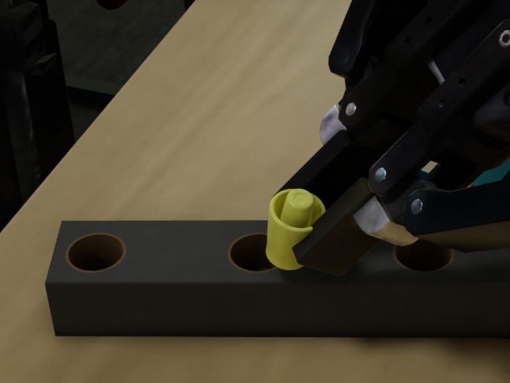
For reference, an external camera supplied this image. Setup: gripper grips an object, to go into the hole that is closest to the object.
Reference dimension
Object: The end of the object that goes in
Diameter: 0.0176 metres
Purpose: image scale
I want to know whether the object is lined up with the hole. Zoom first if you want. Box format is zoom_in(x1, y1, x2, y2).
zoom_in(190, 140, 430, 380)
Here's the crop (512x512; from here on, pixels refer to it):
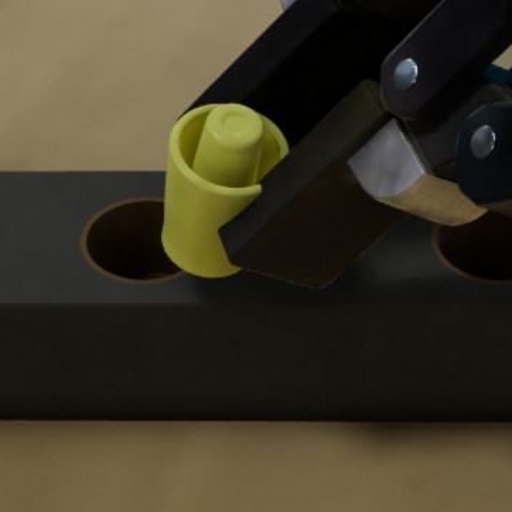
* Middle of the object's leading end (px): (207, 241)
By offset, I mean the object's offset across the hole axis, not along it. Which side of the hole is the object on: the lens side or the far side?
the lens side
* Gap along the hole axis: 8.9 mm
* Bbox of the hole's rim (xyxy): [86, 201, 204, 279]
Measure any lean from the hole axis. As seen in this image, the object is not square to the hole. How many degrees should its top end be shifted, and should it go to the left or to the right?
9.9 degrees, to the left
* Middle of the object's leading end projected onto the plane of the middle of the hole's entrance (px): (209, 283)
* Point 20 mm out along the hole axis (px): (140, 144)
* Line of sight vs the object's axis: 40.2°
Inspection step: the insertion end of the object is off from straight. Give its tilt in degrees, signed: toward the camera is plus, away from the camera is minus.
-9.7°
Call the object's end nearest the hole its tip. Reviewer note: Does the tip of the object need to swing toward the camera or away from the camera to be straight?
The tip needs to swing 9.7° toward the camera.
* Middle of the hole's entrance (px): (145, 239)
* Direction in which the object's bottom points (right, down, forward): [-0.13, 0.66, 0.73]
